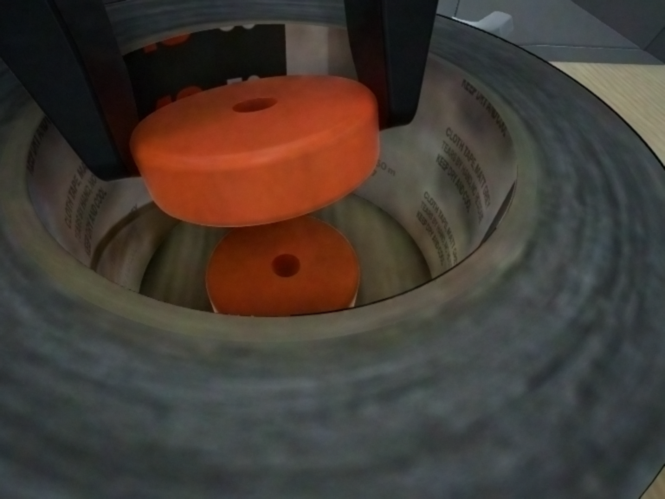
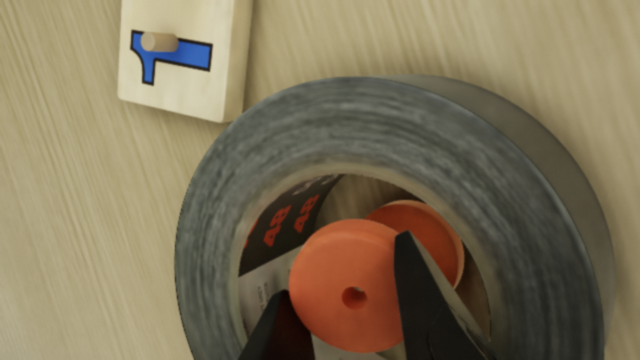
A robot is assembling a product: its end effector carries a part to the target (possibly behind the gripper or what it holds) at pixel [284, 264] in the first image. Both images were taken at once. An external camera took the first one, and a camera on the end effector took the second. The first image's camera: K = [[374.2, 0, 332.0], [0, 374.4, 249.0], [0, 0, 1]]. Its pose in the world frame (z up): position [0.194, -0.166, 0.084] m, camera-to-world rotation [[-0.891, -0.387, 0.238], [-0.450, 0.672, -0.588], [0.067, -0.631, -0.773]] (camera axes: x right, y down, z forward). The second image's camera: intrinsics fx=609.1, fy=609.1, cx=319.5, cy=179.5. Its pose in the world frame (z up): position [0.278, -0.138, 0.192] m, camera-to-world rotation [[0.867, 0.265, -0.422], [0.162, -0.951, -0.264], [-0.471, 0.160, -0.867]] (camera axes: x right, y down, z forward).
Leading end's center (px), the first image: [268, 167]
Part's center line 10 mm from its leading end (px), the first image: [254, 106]
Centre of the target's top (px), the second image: [401, 260]
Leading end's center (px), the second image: [360, 277]
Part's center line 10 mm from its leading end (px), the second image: [353, 295]
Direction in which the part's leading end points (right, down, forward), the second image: [0.25, -0.33, 0.91]
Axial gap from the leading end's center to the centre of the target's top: 32.5 mm
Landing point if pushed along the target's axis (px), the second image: [401, 248]
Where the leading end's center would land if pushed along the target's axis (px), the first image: [277, 278]

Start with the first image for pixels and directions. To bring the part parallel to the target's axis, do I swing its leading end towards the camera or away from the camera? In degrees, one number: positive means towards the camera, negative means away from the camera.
-14

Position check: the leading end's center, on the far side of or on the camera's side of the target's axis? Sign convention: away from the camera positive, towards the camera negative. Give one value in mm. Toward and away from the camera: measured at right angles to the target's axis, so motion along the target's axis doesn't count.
-3.8

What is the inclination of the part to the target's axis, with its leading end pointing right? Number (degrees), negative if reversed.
8

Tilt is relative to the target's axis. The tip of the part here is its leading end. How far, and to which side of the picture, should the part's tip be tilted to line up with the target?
8° to the left
